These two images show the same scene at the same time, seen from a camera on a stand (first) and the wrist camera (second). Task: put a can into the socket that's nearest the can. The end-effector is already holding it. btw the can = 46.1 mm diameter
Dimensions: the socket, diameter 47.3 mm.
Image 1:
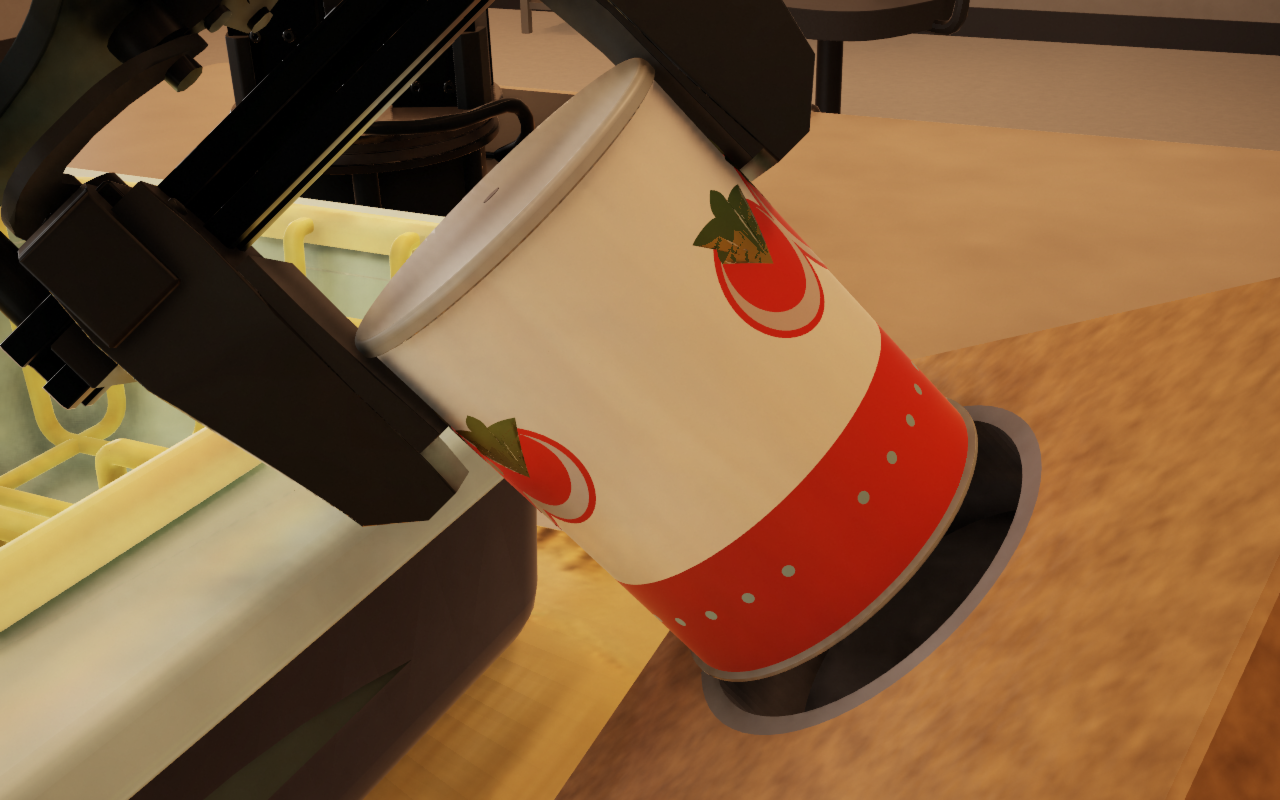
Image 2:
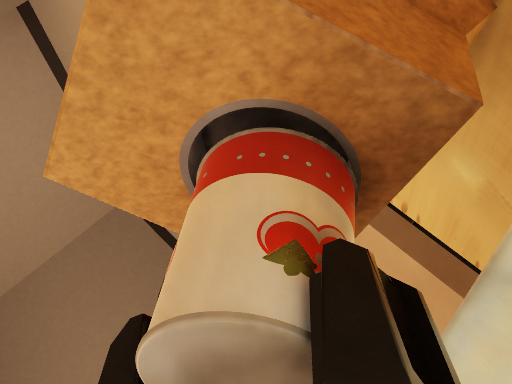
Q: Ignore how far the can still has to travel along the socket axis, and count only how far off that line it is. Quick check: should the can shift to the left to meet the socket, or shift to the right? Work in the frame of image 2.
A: It should shift to the left.
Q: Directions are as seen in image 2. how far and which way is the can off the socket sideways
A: 3.1 mm right
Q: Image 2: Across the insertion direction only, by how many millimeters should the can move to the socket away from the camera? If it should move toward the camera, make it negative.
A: -2.2 mm
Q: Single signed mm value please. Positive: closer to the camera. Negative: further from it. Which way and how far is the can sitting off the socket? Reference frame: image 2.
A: -2.2
